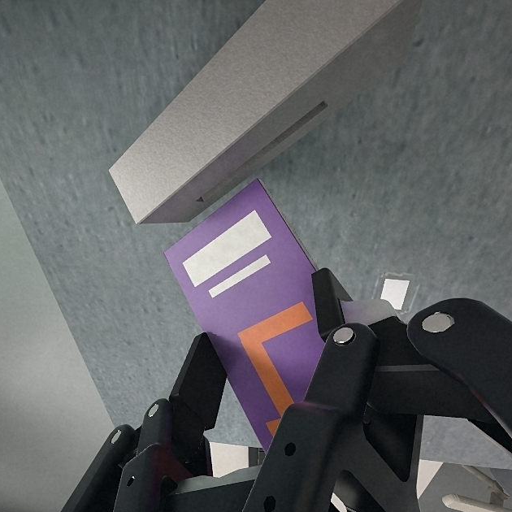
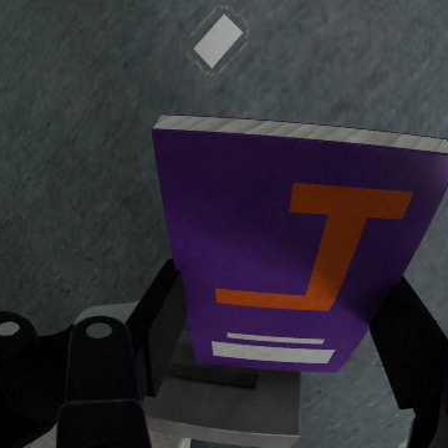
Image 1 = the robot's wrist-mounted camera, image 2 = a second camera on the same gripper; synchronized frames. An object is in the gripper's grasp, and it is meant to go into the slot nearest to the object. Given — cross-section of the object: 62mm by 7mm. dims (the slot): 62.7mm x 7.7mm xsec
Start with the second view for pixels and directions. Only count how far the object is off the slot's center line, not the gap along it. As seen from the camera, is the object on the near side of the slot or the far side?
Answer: far
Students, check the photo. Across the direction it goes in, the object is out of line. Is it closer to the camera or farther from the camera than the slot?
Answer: Farther
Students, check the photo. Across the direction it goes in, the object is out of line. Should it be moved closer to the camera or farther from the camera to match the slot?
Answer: Closer
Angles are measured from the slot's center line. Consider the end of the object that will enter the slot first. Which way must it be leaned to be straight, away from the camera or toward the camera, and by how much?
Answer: Toward the camera, 4°
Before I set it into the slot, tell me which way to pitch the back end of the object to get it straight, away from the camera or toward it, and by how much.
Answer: Away from the camera by 4°
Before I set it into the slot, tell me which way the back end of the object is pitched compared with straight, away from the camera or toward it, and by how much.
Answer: Toward the camera by 4°
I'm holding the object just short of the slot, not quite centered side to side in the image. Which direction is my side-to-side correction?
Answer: Leftward.
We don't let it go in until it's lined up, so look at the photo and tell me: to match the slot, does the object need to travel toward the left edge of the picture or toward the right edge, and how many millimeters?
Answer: Toward the left edge, 35 mm
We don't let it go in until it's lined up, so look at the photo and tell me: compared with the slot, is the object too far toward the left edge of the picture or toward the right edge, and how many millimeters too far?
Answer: Toward the right edge, 35 mm
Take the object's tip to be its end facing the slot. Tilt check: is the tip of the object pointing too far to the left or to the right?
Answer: right
